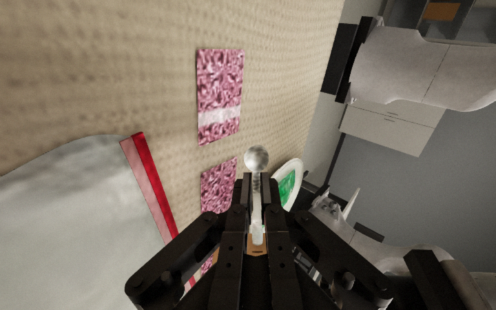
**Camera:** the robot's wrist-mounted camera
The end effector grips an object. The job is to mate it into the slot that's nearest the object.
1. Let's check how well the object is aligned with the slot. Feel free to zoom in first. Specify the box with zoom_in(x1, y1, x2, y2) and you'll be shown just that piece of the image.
zoom_in(210, 190, 310, 290)
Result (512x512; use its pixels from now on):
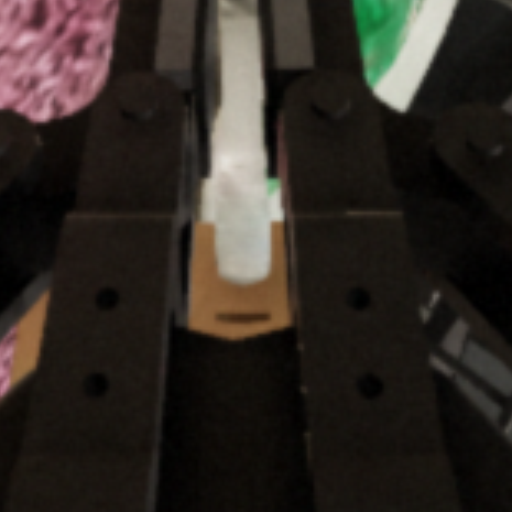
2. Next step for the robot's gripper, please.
Tilt the object's tail end 7° away from the camera, pivoting on its leading end. Move the object 1 mm left and 4 mm toward the camera. Then push it straight in.
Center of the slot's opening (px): [242, 318]
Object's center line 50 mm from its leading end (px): [242, 198]
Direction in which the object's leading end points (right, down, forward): [0.04, 0.67, 0.74]
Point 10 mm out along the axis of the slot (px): [241, 299]
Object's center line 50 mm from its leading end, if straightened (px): [236, 174]
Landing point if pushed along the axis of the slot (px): [244, 303]
